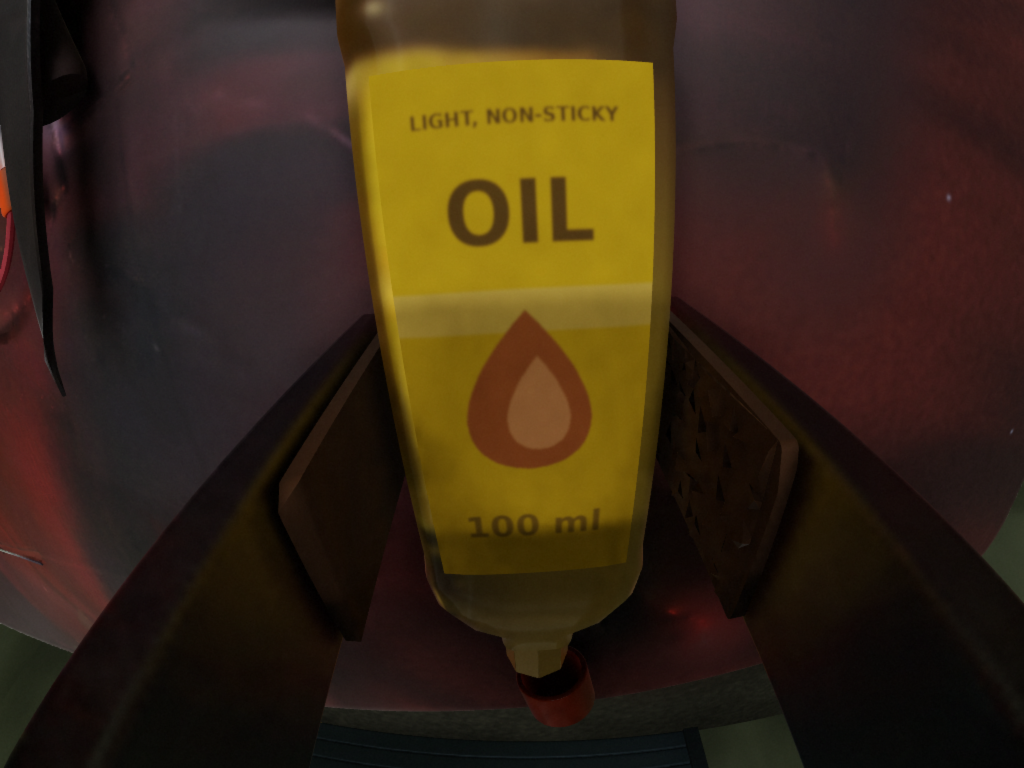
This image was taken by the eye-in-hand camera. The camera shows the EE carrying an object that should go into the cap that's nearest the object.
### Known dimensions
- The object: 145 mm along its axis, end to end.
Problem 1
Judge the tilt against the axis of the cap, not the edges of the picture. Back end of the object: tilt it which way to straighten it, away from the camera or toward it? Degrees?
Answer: Away from the camera, 6°
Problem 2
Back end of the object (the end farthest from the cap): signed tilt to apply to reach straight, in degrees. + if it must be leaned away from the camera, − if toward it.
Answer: 6°
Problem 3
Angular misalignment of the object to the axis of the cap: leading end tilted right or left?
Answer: Left
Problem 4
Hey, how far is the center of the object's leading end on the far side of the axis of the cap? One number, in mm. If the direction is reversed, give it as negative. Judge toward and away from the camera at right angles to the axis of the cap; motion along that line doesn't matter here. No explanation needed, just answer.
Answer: -1
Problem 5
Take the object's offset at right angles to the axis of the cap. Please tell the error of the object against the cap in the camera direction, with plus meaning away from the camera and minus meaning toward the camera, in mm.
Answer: -1 mm
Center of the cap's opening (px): [550, 671]
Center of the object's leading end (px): [537, 652]
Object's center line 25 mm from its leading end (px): [535, 597]
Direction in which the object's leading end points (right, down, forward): [0.05, 0.88, 0.46]
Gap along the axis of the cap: 13 mm
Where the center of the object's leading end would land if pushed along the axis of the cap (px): [546, 676]
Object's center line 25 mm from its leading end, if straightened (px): [514, 594]
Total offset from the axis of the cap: 2 mm
